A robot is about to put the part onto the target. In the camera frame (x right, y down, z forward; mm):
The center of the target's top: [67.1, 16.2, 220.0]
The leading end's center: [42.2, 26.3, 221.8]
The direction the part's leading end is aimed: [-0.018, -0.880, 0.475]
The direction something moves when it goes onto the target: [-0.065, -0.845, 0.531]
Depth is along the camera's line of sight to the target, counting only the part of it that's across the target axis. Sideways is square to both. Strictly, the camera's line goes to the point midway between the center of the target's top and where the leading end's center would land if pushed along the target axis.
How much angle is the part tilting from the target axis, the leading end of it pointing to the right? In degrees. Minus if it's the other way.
4
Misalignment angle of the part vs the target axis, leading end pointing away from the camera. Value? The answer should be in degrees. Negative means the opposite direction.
-3
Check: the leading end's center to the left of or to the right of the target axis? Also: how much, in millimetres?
26 mm left
